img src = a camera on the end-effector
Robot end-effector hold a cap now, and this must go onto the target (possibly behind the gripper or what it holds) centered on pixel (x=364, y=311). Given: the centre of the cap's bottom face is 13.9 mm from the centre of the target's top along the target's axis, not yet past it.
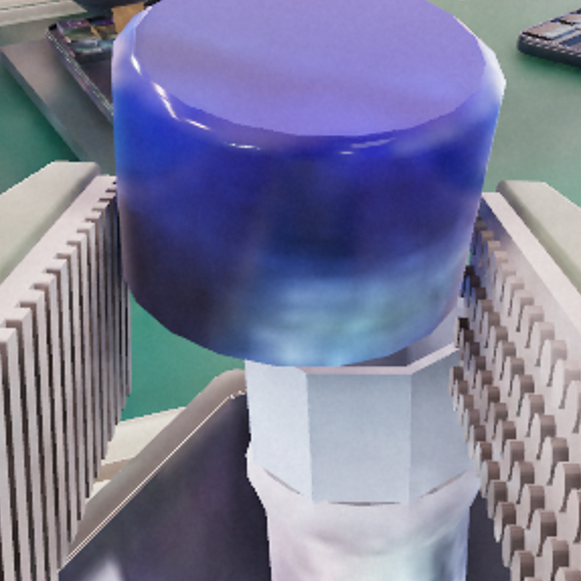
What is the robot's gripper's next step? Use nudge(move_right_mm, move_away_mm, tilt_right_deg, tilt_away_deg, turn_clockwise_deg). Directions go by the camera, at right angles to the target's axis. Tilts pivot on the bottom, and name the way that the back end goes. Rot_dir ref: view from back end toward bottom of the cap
nudge(7.5, 13.2, -7, 8, 0)
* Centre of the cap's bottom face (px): (292, 256)
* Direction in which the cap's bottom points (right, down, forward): [-0.06, 0.68, 0.73]
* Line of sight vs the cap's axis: 55 deg
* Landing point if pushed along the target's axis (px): (298, 374)
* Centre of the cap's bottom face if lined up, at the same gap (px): (362, 197)
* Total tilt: 11 deg
